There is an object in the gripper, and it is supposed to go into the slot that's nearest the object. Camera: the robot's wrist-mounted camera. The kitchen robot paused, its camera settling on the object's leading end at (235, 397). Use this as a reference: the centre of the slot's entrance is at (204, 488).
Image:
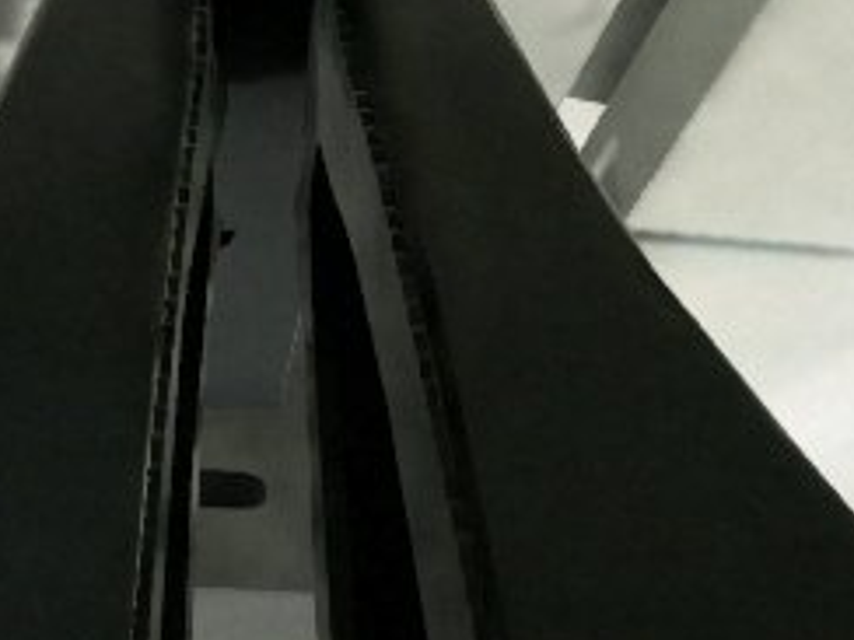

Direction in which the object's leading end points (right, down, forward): [-0.06, 0.51, 0.86]
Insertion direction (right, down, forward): [-0.20, 0.62, 0.75]
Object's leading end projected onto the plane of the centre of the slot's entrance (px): (220, 451)

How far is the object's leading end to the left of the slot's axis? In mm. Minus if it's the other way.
0

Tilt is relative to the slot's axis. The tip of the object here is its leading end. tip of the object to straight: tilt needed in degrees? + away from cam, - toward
-11°

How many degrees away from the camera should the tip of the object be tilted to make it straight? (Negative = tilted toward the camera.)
-11°

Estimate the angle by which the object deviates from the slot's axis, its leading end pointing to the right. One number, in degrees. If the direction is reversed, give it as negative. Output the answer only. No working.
6

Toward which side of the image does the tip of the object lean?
Right

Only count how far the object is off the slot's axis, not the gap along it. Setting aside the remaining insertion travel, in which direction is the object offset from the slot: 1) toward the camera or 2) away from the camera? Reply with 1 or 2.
2

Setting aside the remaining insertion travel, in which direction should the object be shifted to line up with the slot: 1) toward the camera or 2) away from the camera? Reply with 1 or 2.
1
